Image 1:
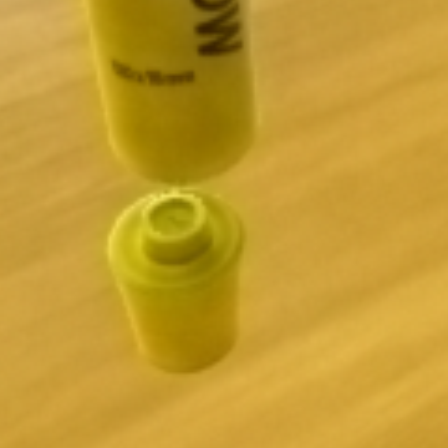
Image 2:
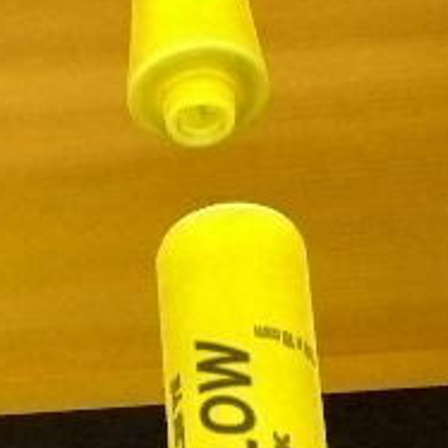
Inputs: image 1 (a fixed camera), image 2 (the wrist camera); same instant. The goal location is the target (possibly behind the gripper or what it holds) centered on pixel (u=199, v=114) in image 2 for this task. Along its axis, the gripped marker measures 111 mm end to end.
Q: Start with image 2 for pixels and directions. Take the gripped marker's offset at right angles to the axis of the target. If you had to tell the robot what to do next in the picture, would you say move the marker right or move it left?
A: I'd say move it left.
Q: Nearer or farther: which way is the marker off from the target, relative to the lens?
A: Farther
